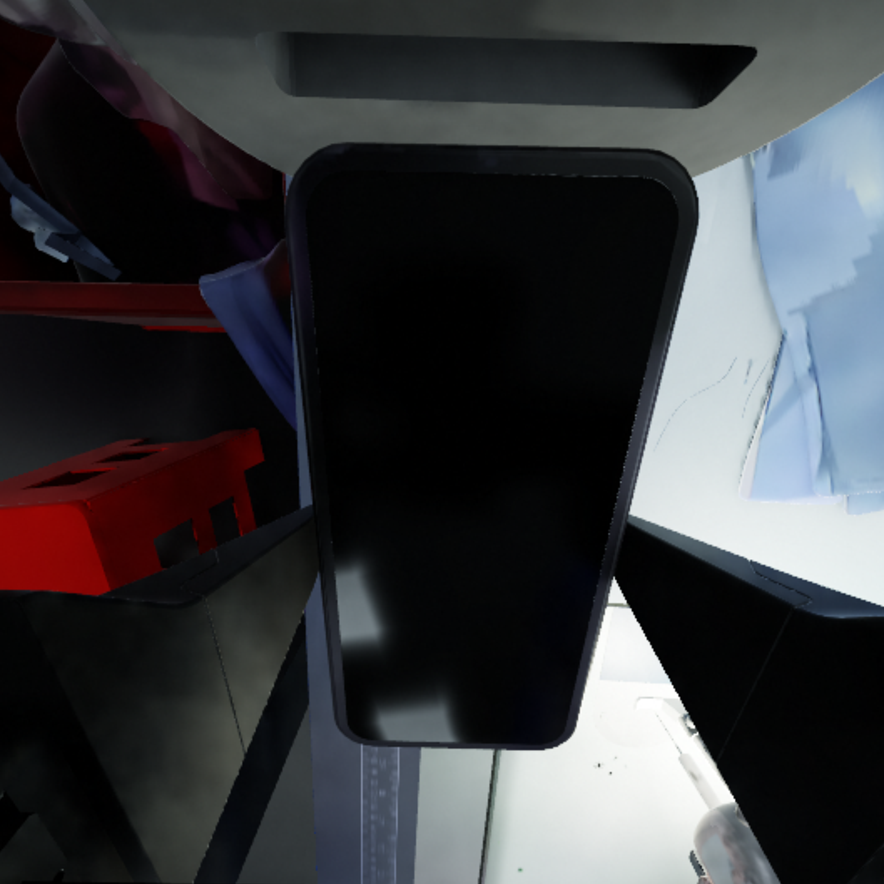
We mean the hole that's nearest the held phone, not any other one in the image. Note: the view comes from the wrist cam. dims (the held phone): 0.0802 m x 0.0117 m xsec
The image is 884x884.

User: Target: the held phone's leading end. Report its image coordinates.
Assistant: [492, 154]
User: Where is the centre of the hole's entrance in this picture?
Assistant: [498, 74]
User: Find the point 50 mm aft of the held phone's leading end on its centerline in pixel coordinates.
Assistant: [475, 414]
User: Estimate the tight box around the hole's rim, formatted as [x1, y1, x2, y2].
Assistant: [247, 30, 767, 109]
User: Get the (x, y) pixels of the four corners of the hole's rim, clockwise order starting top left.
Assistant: [247, 30], [767, 45], [704, 109], [283, 96]
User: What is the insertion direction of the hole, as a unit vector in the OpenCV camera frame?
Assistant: [0.04, -0.96, -0.26]
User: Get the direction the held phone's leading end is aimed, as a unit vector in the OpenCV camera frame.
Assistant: [0.02, -0.93, -0.37]
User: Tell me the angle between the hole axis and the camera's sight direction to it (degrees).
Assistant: 58°
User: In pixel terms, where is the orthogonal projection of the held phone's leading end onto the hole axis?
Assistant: [493, 148]
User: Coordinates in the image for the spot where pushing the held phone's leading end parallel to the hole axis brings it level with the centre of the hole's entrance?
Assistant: [497, 81]
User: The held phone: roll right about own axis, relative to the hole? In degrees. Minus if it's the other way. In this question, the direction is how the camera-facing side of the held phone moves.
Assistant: 1
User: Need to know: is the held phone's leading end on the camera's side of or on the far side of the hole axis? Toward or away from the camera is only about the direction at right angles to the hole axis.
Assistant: Far side
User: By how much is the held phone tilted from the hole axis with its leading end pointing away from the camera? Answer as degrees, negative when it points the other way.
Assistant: -6
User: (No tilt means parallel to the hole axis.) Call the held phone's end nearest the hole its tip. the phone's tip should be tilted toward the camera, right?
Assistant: no
